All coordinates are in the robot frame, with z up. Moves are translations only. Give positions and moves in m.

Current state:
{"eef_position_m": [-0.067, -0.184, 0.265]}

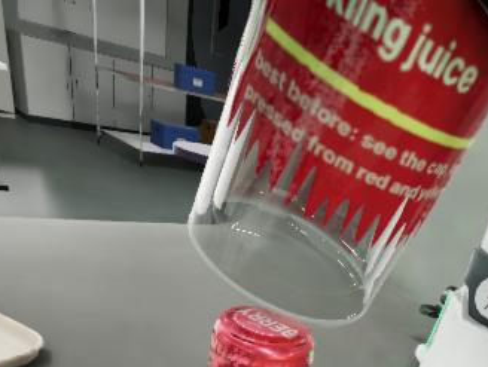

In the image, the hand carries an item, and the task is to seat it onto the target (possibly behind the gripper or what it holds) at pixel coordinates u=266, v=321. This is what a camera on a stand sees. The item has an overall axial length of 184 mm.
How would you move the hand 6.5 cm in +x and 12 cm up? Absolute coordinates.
[-0.002, -0.184, 0.385]
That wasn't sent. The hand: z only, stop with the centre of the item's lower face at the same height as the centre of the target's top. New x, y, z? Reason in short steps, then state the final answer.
Now at [-0.067, -0.184, 0.265]
Move by [0.000, 0.000, -0.010]
x: -0.067 + 0.000 = -0.067
y: -0.184 + 0.000 = -0.184
z: 0.265 - 0.010 = 0.255
=> [-0.067, -0.184, 0.255]
